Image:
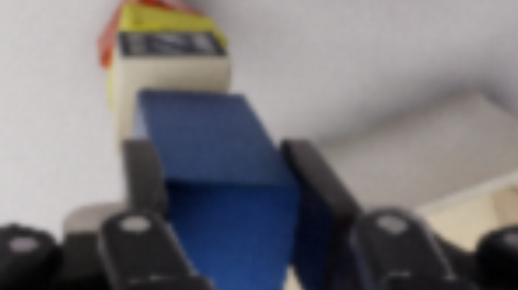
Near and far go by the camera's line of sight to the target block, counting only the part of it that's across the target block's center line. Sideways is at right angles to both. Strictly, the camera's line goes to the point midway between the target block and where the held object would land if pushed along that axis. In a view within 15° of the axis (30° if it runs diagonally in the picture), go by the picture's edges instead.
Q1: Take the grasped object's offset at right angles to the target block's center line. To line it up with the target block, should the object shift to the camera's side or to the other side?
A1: the camera's side

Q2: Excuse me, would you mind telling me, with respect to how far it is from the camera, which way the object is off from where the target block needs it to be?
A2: Too far from the camera

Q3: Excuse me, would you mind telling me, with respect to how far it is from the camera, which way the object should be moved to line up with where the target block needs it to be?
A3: Nearer the camera

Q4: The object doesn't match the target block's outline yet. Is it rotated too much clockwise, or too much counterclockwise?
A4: It's rotated too much clockwise.

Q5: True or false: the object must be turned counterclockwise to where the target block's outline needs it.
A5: True

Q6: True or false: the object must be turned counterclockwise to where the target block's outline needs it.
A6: True

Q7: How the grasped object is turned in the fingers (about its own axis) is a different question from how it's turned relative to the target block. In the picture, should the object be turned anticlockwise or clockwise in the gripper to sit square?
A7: anticlockwise
